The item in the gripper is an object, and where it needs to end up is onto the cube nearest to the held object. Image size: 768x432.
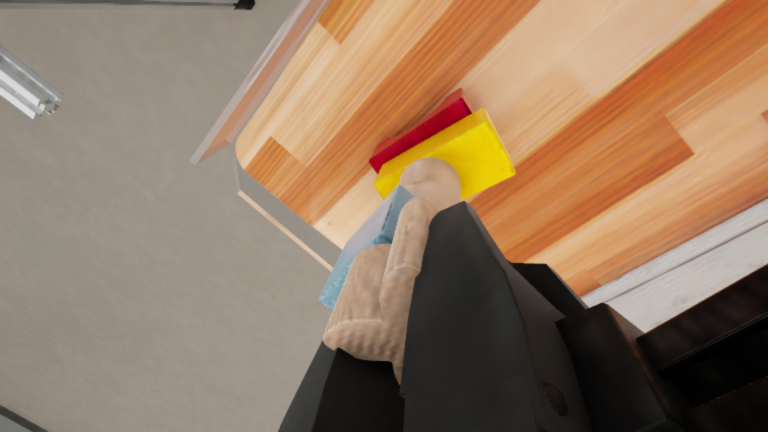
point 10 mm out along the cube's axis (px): [387, 333]
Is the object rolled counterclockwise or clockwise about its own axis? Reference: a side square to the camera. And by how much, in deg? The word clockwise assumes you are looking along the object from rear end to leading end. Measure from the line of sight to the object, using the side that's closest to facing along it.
33.5° clockwise
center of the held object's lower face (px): [423, 260]
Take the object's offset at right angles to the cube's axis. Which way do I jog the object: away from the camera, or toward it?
away
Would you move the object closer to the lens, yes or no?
No
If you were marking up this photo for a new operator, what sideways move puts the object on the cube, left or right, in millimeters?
Left, 5.5 mm
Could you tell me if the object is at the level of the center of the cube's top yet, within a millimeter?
yes
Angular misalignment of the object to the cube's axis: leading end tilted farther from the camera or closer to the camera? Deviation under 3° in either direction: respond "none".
none
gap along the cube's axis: 0.6 mm
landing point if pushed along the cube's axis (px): [424, 259]
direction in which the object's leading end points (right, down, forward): [0.16, -0.47, 0.87]
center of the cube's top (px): [393, 303]
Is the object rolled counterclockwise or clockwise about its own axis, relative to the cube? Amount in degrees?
2.3° counterclockwise
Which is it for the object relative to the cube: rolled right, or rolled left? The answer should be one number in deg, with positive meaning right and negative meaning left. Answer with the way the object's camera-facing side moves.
-2.3
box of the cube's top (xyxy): [315, 232, 479, 360]
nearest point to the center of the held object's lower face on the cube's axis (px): [393, 305]
